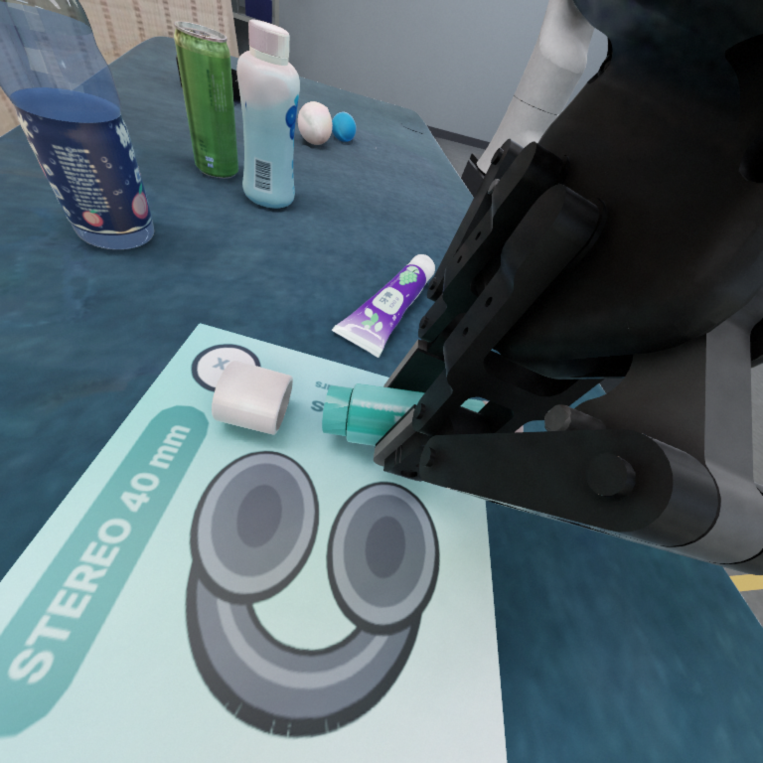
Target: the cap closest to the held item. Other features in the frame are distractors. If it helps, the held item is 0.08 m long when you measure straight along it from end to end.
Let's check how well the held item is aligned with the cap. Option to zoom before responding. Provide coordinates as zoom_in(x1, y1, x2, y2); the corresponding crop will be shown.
zoom_in(260, 300, 430, 470)
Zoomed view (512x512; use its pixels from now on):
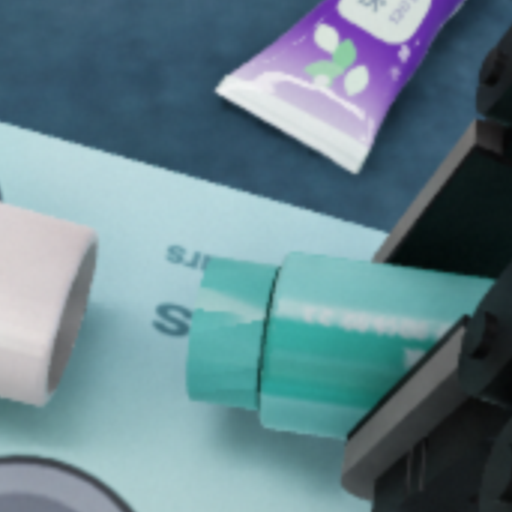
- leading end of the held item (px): (203, 328)
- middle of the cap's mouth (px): (72, 317)
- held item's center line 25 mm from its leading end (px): (376, 352)
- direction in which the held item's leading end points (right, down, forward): [-0.99, -0.14, 0.02]
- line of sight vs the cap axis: 83°
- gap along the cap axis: 18.0 mm
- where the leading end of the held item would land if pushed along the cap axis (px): (79, 295)
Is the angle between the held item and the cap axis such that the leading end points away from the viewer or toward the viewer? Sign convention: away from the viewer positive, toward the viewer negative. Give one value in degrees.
10
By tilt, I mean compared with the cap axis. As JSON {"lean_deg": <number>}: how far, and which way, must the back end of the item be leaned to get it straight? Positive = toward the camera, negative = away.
{"lean_deg": -10}
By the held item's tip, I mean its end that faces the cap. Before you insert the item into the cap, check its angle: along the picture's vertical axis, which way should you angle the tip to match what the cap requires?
Up
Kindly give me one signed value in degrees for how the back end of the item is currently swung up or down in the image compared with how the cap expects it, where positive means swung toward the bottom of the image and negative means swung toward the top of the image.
-7°
